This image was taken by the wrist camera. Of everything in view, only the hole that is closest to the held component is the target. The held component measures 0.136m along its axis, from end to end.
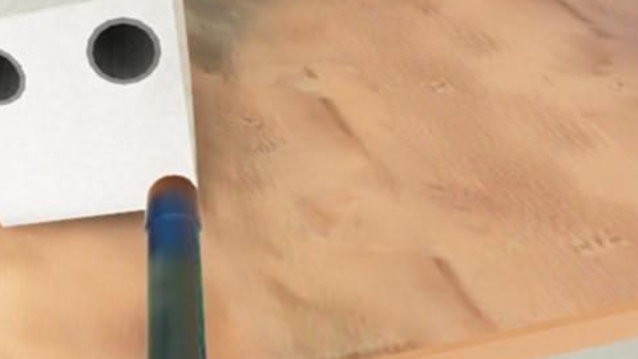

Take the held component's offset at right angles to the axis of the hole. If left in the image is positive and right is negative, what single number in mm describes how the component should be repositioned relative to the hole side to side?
+8.4 mm
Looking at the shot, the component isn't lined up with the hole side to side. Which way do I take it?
Left
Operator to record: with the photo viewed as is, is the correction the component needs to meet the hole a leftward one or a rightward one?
Leftward
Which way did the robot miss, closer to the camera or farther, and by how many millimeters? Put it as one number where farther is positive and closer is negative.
+2.1 mm
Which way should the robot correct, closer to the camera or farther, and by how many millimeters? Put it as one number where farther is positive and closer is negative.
-2.1 mm
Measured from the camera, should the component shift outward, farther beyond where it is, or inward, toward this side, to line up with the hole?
Inward
